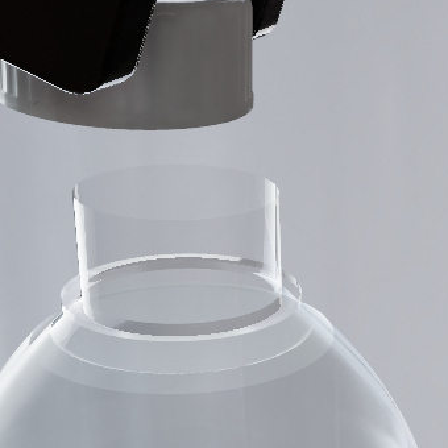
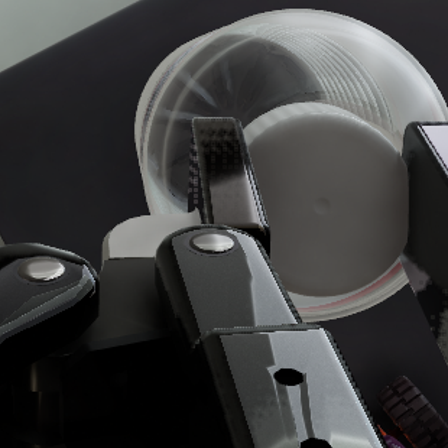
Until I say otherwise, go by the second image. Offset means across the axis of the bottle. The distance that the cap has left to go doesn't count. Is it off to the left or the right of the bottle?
left

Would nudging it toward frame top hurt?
Yes

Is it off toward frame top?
Yes

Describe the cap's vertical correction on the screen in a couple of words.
Move it down

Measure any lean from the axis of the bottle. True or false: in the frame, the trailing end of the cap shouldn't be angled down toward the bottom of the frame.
True
